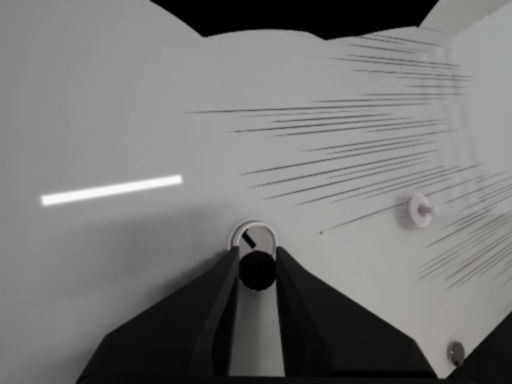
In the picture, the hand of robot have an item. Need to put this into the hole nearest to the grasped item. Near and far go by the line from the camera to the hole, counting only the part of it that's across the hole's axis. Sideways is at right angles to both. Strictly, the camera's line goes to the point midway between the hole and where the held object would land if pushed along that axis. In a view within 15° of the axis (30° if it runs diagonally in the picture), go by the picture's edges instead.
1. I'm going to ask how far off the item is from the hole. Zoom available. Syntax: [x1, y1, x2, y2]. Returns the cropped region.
[160, 190, 300, 330]
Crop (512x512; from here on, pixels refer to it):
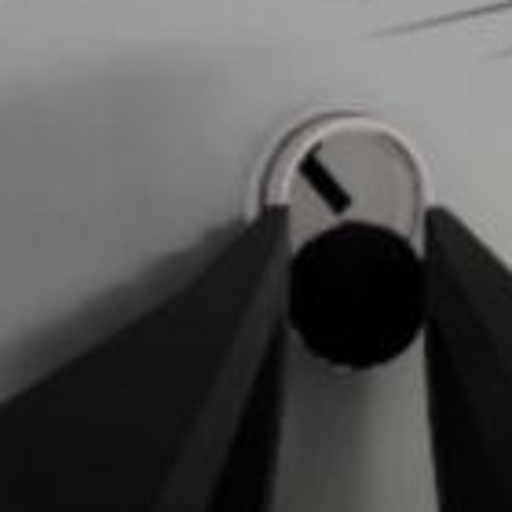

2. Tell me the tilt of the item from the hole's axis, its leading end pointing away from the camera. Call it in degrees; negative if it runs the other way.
24.7

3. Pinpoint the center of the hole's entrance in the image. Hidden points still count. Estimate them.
[358, 204]

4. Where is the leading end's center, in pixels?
[356, 290]

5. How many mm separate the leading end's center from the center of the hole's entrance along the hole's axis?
4.6 mm

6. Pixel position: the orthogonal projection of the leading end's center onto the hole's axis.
[372, 206]

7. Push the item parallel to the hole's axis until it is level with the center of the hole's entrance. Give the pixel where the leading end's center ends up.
[343, 285]
